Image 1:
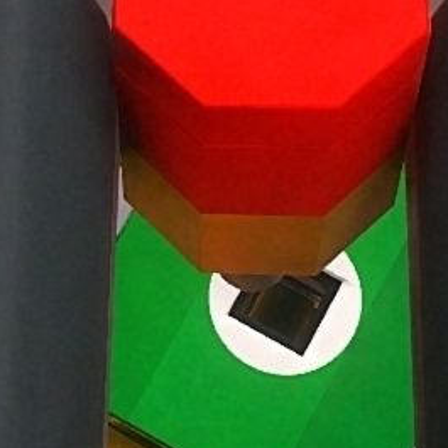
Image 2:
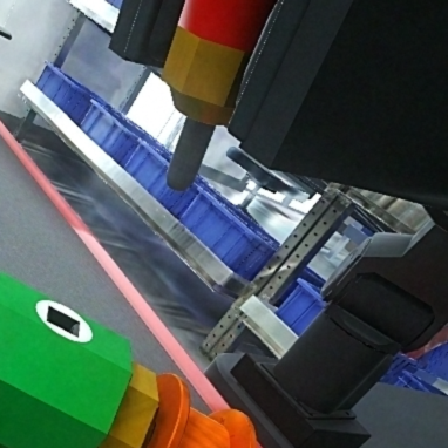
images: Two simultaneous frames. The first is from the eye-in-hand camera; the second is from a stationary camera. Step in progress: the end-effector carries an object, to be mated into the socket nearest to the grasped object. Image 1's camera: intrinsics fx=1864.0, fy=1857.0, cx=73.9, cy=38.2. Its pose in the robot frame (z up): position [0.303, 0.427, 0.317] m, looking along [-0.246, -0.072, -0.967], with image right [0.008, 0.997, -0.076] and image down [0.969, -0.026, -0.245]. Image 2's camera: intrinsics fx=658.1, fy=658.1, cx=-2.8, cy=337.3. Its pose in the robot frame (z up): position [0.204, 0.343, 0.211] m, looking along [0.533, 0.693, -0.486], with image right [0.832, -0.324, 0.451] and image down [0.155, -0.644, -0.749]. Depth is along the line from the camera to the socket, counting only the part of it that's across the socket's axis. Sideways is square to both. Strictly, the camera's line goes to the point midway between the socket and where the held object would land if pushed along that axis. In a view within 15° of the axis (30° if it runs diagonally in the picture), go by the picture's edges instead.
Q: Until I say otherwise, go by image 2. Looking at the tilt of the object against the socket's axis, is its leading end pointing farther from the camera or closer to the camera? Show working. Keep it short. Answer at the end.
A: If it were straight, the object would be seen about 80° from end-on
It's seen about 69° from end-on
Its rear end leans 80 - 69 = 11° closer to the camera, so its leading end points farther from the camera
So: Farther

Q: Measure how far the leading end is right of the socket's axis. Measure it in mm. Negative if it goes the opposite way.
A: 3.6

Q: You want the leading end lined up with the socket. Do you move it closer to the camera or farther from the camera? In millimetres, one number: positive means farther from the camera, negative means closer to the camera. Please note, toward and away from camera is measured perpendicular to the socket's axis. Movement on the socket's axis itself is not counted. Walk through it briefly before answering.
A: Leading end at [176, 187], socket at [64, 320]
Gap along the axis ≈ 33.7 mm
Pushed straight in, it lands at [77, 333]
Its miss has a component of 3.0 px closer to the camera
Scale that way ≈ 2.1 px/mm
Offset = 3.0 / 2.1 = 1.4 mm
So: 1.4

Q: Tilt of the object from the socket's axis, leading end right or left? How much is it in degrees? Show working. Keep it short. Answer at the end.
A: Leading end at [176, 187]
20 mm back along its center line: [220, 70]
If it were straight, that would be at [249, 80]
The difference has a component of 29.1 px left
At about 6.36 px/mm, that's 29.1 / 6.36 = 4.6 mm
Its rear end leans asin(4.6 / 20) = 13° that way, so its leading end points right
So: 13° right

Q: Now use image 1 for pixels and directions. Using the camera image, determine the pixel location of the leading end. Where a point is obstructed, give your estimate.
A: [250, 269]

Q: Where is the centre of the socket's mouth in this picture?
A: [285, 298]

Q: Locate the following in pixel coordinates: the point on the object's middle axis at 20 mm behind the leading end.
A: [259, 129]

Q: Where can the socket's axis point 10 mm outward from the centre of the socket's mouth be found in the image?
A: [289, 284]

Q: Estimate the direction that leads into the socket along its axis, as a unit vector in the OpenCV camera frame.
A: [0.08, 0.24, 0.97]

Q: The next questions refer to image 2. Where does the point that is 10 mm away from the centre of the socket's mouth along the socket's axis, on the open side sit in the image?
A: [89, 281]

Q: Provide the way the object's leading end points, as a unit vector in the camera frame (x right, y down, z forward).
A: [-0.18, 0.78, 0.61]

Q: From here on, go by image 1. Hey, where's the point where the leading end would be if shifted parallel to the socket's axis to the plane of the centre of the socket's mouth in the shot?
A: [244, 318]
